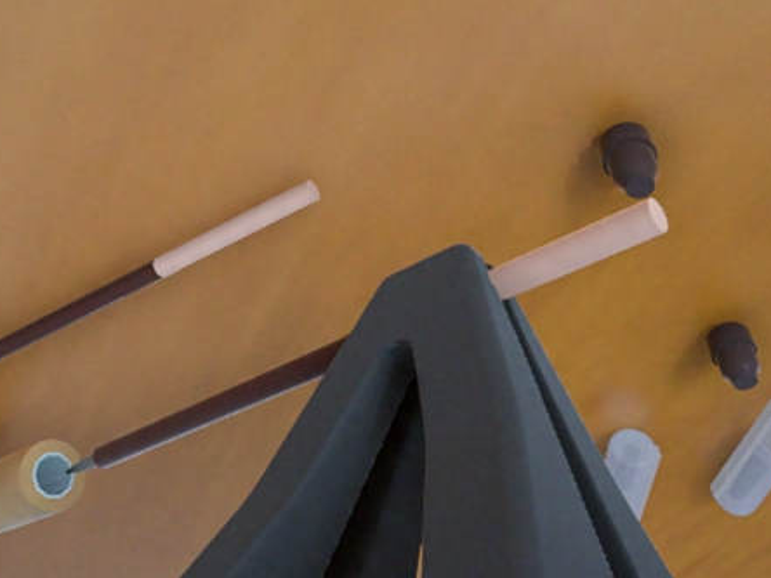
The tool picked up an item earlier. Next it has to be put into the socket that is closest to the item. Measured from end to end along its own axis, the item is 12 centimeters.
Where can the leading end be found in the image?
(66, 472)

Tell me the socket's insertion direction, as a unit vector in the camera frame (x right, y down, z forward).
[-0.73, 0.37, 0.57]

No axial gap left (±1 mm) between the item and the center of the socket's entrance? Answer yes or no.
Yes

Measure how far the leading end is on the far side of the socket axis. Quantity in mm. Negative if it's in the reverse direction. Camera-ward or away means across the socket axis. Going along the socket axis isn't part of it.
2.1

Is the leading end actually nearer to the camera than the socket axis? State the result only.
No

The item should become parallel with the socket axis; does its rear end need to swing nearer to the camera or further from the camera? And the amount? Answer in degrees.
0°

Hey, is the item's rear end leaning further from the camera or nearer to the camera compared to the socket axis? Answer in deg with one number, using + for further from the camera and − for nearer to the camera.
0

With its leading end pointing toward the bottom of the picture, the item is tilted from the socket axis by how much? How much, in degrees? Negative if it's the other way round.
1

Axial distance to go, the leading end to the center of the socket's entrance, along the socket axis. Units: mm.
0.6 mm

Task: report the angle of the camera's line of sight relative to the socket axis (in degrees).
32°

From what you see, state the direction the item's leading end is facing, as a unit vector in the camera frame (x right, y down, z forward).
[-0.72, 0.39, 0.58]

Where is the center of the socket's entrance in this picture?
(53, 475)

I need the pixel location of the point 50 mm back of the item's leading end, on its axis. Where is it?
(241, 396)

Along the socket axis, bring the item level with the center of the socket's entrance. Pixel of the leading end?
(64, 473)
